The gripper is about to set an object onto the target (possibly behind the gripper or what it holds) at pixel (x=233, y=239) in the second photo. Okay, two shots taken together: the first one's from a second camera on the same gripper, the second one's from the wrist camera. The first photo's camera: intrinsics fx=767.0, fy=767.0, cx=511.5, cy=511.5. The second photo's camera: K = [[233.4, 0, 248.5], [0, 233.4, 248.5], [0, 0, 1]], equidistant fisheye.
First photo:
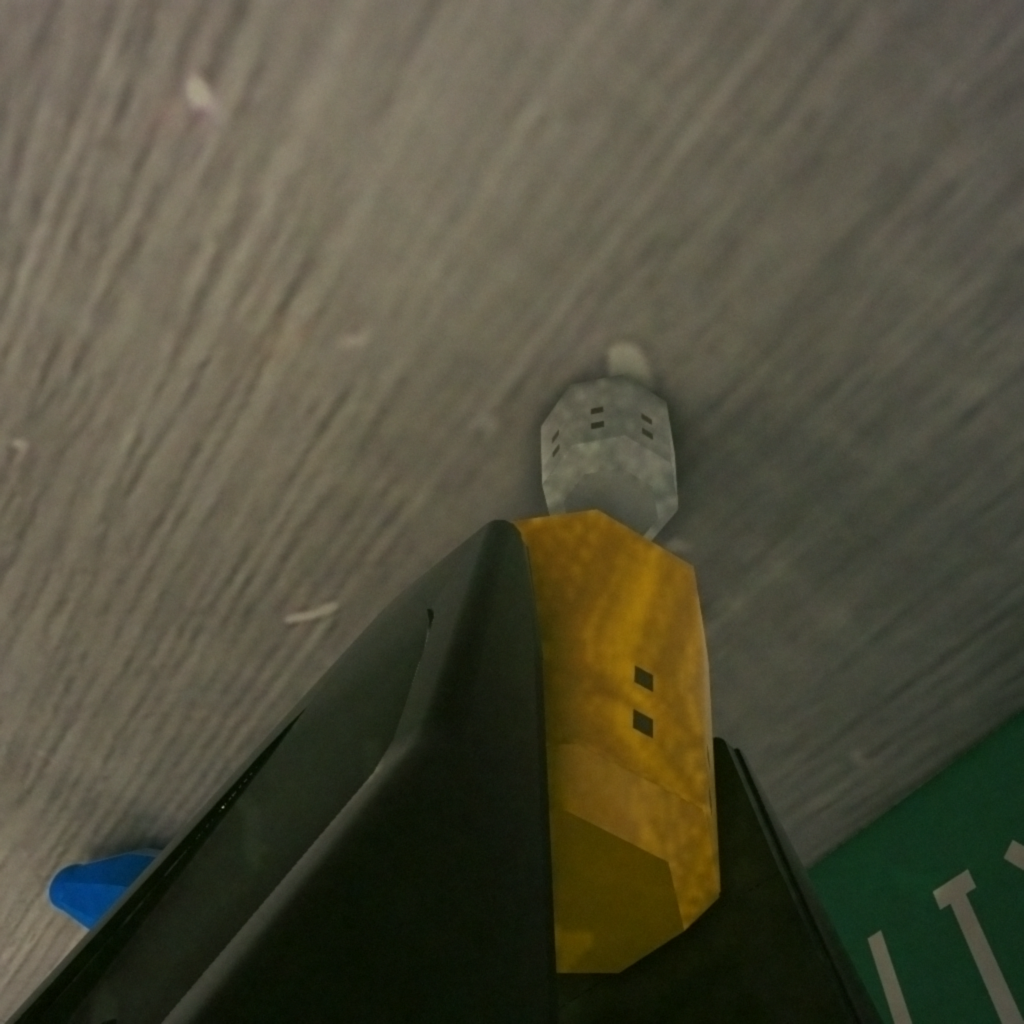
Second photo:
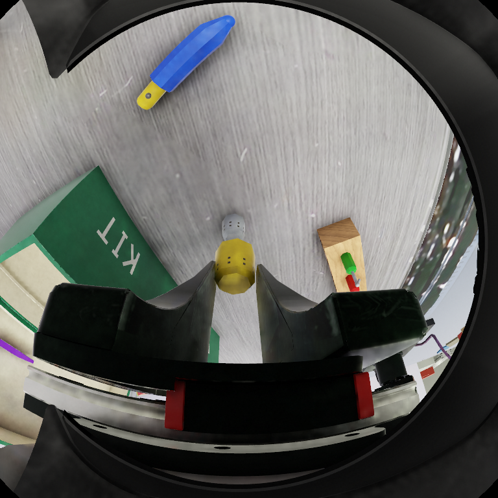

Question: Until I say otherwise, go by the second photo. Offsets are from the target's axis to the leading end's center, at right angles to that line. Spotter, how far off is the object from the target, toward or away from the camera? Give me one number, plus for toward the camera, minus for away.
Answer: +4.2 mm
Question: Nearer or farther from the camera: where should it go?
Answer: farther
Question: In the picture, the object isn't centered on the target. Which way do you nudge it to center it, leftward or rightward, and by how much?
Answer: Leftward, 1.9 mm
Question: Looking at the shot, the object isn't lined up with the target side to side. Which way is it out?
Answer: Right
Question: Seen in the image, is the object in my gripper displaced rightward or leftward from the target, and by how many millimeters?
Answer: Rightward, 1.9 mm
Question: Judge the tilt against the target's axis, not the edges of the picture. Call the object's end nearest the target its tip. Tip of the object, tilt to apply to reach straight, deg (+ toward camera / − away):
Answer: 4°
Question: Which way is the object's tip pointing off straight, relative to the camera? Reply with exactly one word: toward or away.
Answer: away
